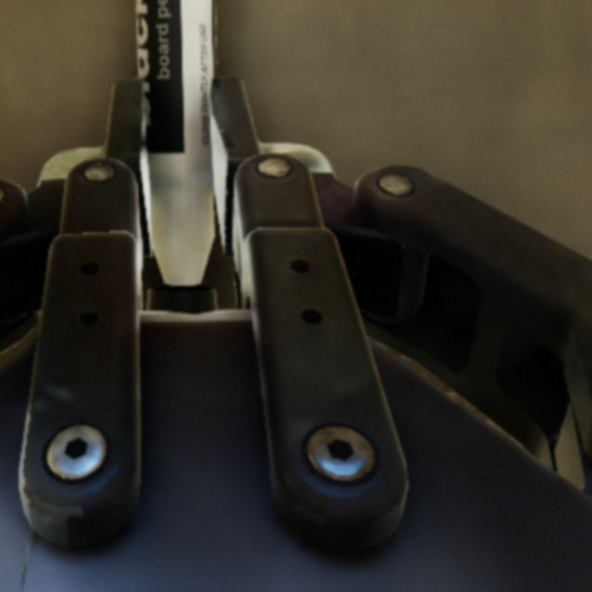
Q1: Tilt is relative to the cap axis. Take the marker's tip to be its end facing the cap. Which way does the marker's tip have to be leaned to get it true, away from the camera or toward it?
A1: Toward
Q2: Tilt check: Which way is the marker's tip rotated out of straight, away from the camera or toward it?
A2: The tip is rotated 8° away from the camera.
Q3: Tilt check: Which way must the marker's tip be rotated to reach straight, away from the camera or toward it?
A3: The tip must be rotated 8° toward the camera.
